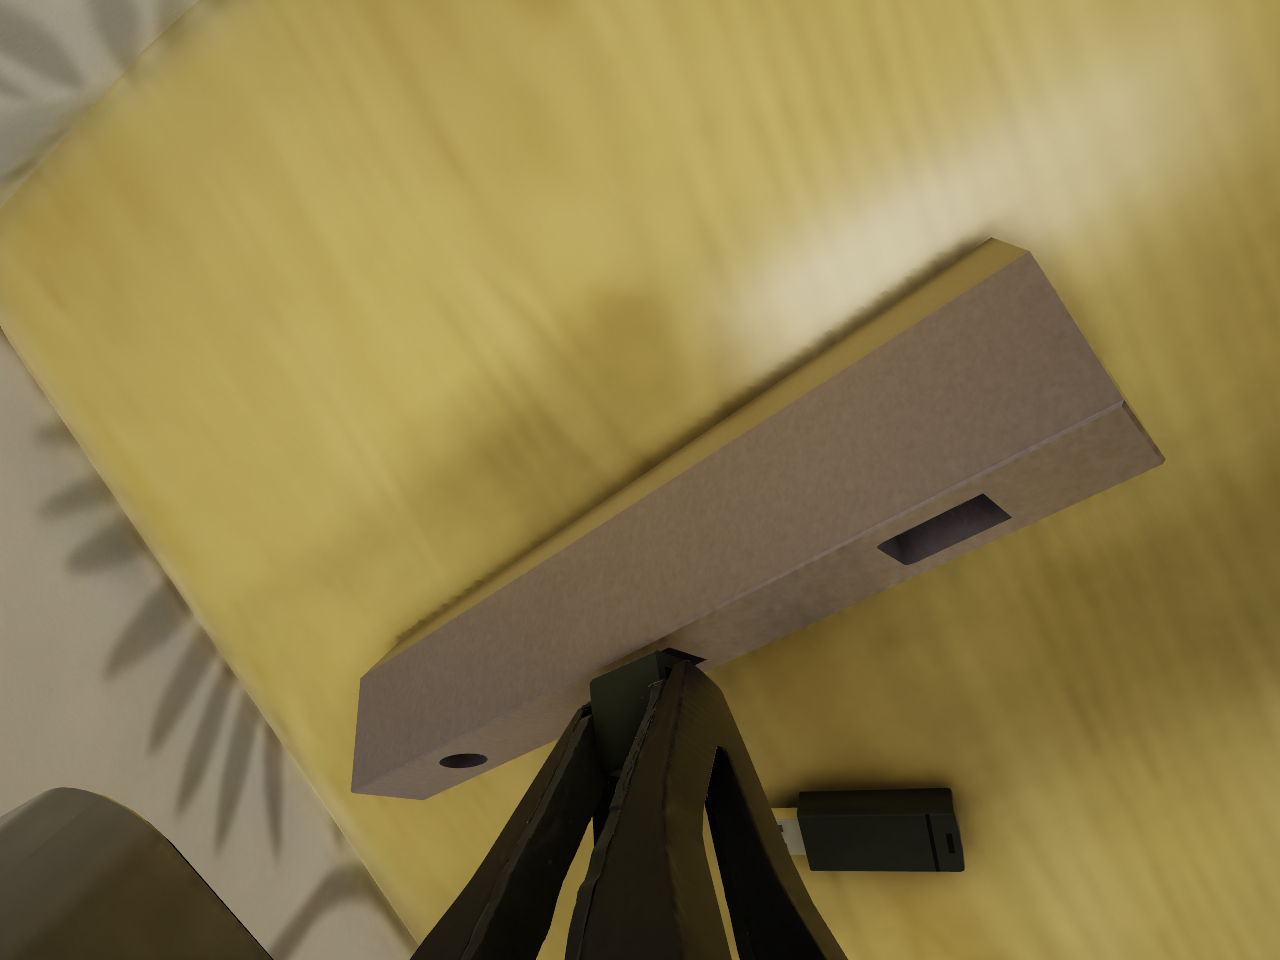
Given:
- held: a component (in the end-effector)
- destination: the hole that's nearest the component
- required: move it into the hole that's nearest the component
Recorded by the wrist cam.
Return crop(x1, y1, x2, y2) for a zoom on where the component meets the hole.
crop(510, 490, 780, 760)
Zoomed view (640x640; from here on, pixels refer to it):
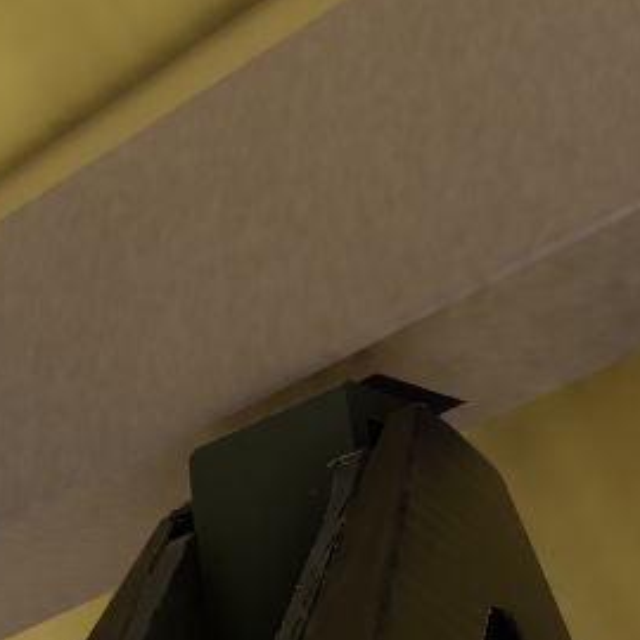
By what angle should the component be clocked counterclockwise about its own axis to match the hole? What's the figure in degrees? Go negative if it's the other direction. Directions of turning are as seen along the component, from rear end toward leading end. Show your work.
Across its leading end, its midline runs from [219, 460] to [379, 391]
Matched to the hole, that would run from [226, 461] to [372, 389]
So it's rolled about 5° clockwise
=> 5
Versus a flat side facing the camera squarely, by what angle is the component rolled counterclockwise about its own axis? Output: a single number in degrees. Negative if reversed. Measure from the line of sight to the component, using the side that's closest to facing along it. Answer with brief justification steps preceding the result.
Across its leading end, its midline runs from [219, 460] to [379, 391]
Square to the camera, that would run from [195, 442] to [398, 410]
So it's rolled about 35° counterclockwise
=> 35
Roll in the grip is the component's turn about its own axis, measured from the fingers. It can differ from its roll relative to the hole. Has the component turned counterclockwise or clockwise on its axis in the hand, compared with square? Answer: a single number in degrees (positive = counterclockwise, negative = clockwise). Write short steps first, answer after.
Across its leading end, its midline runs from [219, 460] to [379, 391]
Square in the fingers, that would run from [218, 459] to [380, 391]
So it's rolled about 1° counterclockwise
=> 1
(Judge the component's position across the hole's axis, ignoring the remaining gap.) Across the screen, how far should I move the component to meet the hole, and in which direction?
3.5 mm to the right
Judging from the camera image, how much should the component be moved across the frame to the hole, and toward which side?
3.5 mm toward the right
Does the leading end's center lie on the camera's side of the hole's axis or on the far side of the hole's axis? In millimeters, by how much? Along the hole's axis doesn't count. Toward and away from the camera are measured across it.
Camera's side, 9.8 mm
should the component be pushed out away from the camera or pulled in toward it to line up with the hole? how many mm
pushed out away from the camera, 9.8 mm
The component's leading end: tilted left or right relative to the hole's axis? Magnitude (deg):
Left, 1°
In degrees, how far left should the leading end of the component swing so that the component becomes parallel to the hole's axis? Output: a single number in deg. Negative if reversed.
-1
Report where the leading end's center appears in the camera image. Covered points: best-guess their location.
[297, 426]
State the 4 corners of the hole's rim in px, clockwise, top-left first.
[216, 452], [377, 373], [467, 401], [308, 475]
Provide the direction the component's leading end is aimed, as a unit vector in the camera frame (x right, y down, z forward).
[-0.15, -0.81, 0.56]
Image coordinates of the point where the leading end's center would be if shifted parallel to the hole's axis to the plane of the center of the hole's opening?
[292, 387]
